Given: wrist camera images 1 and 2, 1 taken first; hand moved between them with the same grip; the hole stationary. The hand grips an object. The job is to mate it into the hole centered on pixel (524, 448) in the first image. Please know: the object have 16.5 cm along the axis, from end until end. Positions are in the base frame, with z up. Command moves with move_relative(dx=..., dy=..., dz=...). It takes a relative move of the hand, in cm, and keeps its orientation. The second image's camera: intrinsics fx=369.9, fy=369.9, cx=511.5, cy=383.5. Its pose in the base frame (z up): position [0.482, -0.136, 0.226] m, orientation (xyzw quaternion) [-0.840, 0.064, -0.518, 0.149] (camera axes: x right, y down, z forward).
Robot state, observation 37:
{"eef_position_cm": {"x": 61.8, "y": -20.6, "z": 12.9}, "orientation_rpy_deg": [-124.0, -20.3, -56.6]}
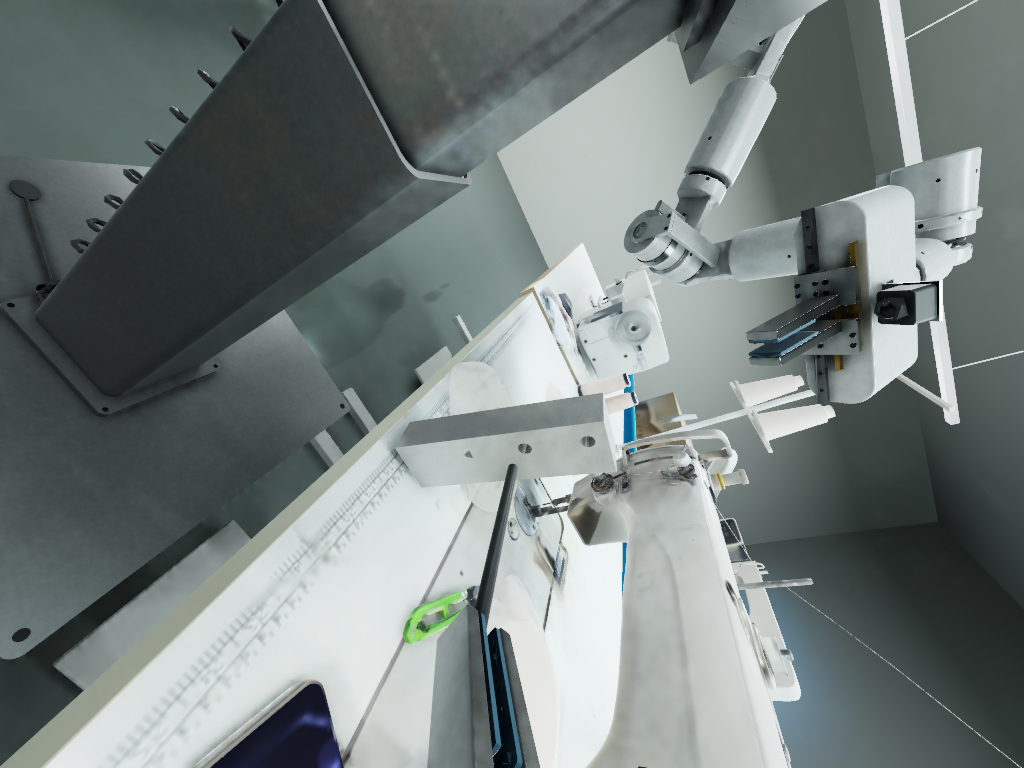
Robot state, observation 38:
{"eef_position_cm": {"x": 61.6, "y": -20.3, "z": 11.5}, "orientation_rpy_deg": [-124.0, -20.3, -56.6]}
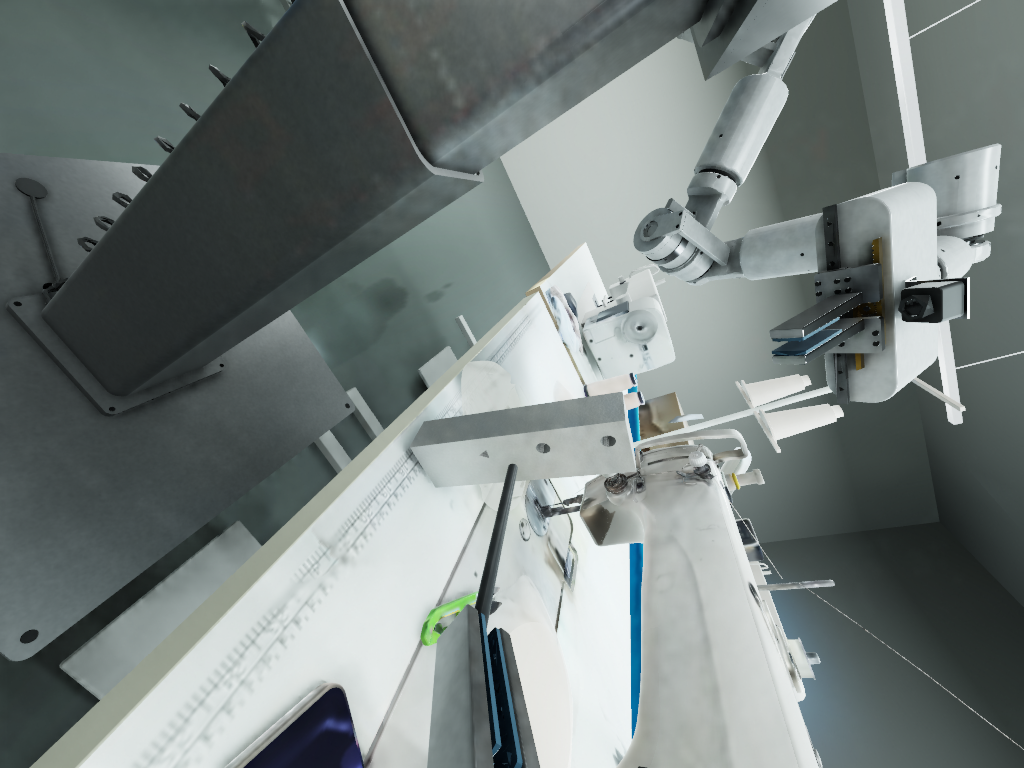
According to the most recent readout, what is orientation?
[-124.0, -20.3, -56.6]

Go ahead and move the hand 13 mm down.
move_relative(dx=0.0, dy=0.0, dz=-1.3)
